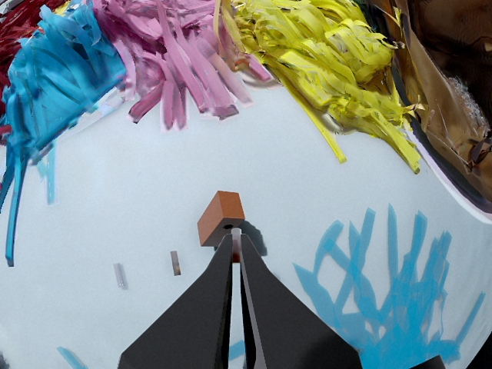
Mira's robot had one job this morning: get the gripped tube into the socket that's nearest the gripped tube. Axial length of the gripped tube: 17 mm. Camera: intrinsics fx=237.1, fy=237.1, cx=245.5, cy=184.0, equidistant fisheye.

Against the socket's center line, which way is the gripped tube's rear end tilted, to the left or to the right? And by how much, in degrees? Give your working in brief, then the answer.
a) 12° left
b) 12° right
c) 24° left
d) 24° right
Leading end at [236, 229]
10 mm back along its center line: [236, 248]
If it were straight, that would be at [240, 248]
The difference has a component of 4.5 px to the left
At about 2.12 px/mm, that's 4.5 / 2.12 = 2.1 mm
Its rear end leans asin(2.1 / 10) = 12° that way, so its leading end points to the right
Answer: a
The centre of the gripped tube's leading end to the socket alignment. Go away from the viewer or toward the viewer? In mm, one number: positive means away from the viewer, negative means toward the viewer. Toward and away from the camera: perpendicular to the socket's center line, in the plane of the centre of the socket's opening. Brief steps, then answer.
Leading end at [236, 229], socket at [228, 226]
Gap along the axis ≈ 4.9 mm
Pushed straight in, it lands at [234, 221]
Its miss has a component of 4.1 px toward the viewer
Scale that way ≈ 0.88 px/mm
Offset = 4.1 / 0.88 = 4.7 mm
Answer: 4.7
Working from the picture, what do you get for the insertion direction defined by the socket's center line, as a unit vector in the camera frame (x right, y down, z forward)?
[-0.23, -0.79, 0.57]
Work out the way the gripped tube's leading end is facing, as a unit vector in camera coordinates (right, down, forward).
[-0.02, -0.81, 0.59]
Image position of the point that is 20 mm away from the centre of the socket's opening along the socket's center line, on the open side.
[236, 262]
